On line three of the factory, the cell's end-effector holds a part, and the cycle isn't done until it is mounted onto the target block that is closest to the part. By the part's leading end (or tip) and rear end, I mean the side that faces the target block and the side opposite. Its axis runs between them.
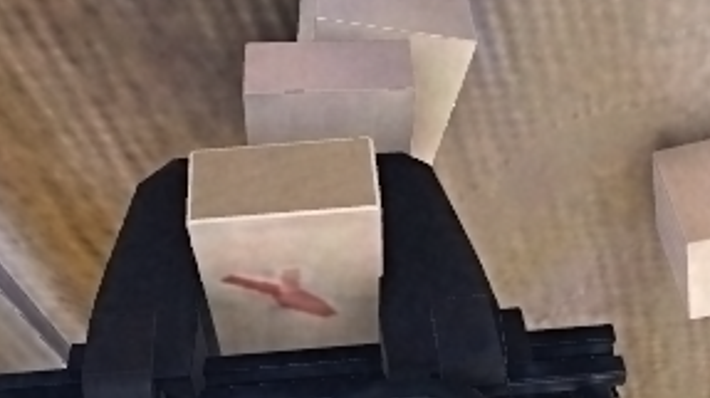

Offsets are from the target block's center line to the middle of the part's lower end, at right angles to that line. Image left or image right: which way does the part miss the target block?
Image left
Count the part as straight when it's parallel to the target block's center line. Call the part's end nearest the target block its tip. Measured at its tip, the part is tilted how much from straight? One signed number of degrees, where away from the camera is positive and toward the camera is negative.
-4°
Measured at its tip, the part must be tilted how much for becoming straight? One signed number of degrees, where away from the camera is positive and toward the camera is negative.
+4°
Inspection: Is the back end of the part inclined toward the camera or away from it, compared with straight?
The back end is inclined 4° away from the camera.
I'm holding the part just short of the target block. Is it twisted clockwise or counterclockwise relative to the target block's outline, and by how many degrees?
Counterclockwise, 3 degrees.
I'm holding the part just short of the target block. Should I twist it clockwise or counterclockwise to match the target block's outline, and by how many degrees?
Clockwise, 3 degrees.
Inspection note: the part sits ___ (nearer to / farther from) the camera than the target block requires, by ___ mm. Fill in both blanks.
Nearer to, 3 mm
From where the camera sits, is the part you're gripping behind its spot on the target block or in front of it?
In front
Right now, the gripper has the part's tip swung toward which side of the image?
Left
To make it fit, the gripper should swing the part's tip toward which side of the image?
Right
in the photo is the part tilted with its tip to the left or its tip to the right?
left
